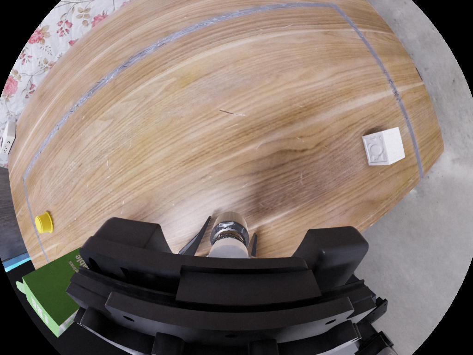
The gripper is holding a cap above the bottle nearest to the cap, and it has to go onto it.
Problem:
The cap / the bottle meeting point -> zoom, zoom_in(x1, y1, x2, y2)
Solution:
zoom_in(190, 200, 290, 300)
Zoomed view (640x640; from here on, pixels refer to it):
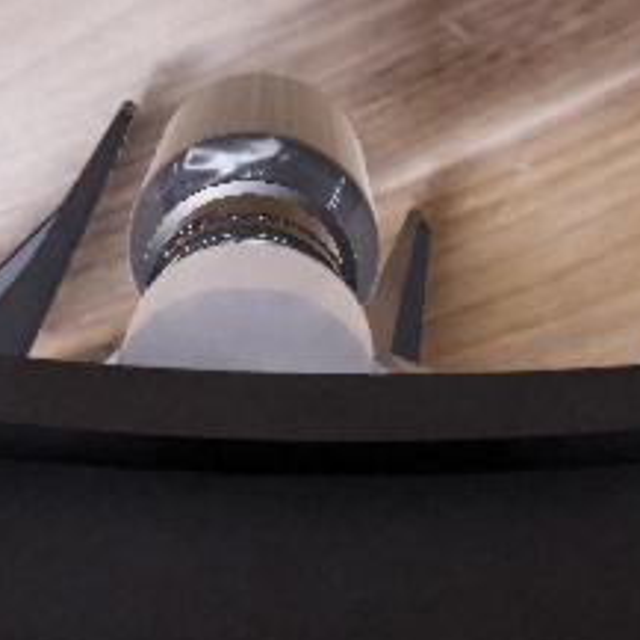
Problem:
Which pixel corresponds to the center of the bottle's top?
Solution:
(246, 324)
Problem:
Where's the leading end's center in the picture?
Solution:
(249, 355)
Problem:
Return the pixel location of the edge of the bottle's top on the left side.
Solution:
(141, 313)
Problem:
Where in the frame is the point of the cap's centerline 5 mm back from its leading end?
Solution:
(248, 368)
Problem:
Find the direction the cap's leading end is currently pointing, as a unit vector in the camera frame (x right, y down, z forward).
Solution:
[0.00, 0.04, 1.00]
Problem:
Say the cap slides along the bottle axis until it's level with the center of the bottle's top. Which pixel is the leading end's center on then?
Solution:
(251, 335)
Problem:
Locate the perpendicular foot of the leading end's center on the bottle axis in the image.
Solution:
(245, 343)
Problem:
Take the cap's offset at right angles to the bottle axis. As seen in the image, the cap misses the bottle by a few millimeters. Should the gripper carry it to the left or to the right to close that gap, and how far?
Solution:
To the left, 0.9 mm
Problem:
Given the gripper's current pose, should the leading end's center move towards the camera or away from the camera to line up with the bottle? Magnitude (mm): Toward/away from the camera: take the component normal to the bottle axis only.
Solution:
2.0 mm towards
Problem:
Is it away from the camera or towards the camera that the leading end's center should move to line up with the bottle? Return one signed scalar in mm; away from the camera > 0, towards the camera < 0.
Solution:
-2.0
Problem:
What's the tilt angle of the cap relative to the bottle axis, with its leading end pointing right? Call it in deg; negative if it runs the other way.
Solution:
1
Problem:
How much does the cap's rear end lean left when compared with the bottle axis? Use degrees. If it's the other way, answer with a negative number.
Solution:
1
